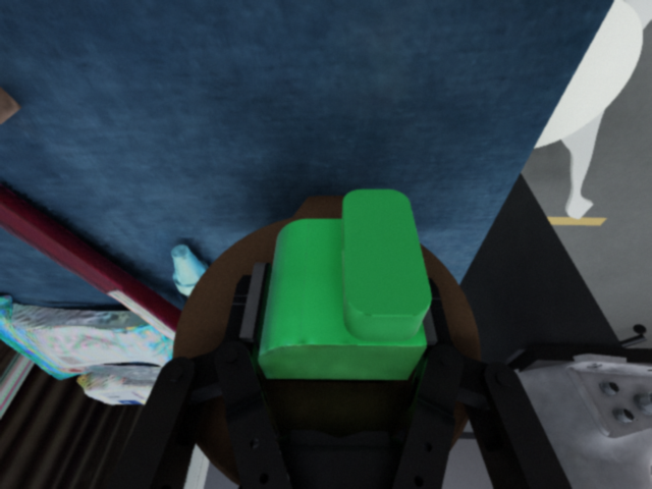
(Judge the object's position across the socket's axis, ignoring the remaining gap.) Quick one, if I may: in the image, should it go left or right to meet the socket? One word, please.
left
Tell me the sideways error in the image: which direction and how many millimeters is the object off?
Right, 5 mm
